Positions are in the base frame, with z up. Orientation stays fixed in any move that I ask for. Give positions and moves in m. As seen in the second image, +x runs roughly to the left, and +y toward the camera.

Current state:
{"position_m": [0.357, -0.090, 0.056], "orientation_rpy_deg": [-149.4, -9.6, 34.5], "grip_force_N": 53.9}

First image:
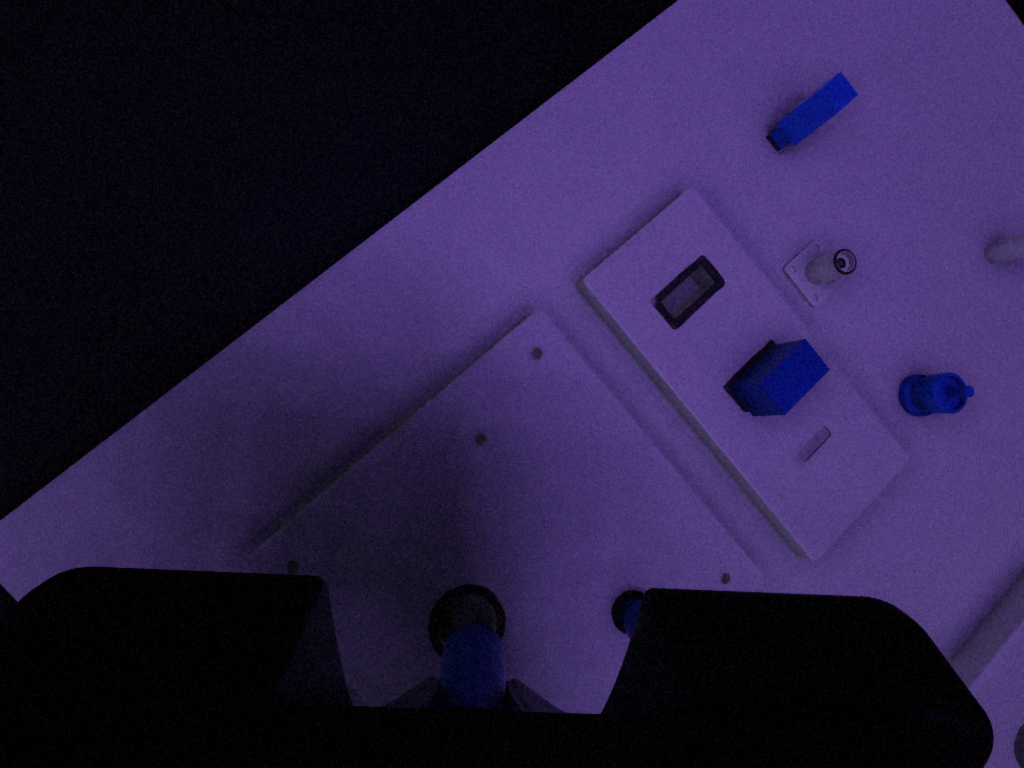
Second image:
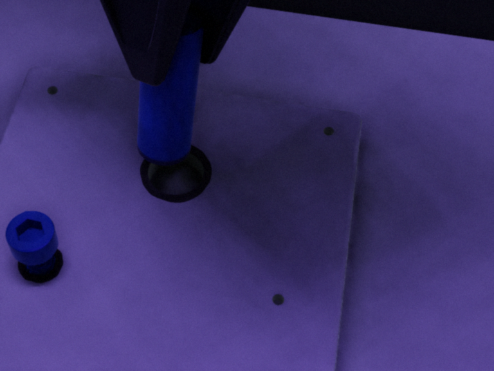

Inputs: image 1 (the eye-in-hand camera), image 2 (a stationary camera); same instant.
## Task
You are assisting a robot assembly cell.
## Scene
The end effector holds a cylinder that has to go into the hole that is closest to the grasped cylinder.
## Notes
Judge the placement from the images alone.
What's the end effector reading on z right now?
0.056 m

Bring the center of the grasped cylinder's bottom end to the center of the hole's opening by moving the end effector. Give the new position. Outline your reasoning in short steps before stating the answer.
Now at [0.357, -0.090, 0.056]
Move by [-0.003, 0.004, -0.008]
x: 0.357 - 0.003 = 0.354
y: -0.090 + 0.004 = -0.086
z: 0.056 - 0.008 = 0.048
Answer: [0.354, -0.086, 0.048]
